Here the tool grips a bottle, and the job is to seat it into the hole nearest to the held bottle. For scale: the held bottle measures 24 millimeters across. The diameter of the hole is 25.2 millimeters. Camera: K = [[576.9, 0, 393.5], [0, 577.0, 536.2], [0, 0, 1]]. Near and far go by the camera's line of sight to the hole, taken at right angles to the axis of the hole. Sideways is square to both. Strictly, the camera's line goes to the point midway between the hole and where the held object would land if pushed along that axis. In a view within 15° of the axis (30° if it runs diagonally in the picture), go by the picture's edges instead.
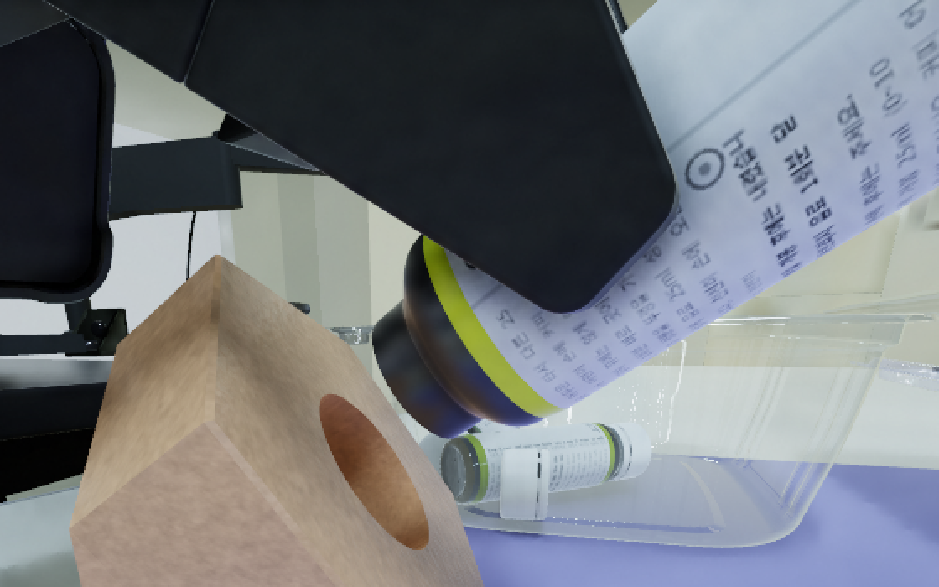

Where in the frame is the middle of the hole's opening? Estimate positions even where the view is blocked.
(378, 471)
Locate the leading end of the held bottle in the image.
(421, 378)
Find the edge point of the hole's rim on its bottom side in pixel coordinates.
(427, 544)
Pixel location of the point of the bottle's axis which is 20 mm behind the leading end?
(571, 263)
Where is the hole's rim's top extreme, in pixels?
(326, 394)
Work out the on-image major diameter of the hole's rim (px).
182 px
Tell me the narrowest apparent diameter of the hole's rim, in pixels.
56 px
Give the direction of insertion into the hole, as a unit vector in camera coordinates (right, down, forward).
[-0.81, 0.48, 0.34]
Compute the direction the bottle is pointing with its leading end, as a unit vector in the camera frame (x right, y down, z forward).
[-0.71, 0.40, 0.58]
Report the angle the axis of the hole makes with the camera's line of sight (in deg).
72 degrees
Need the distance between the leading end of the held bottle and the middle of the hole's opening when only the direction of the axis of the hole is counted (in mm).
13.3 mm
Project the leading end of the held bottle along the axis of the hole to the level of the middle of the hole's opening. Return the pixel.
(334, 439)
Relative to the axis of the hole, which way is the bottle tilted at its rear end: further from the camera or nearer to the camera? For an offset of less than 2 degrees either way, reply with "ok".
nearer
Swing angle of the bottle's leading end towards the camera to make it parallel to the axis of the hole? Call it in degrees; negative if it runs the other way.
16
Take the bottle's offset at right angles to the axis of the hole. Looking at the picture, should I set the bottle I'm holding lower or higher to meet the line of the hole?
lower
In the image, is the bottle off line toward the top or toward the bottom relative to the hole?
Toward the top
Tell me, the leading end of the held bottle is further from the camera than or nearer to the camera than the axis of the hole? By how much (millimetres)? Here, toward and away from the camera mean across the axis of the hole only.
nearer, 7.9 mm
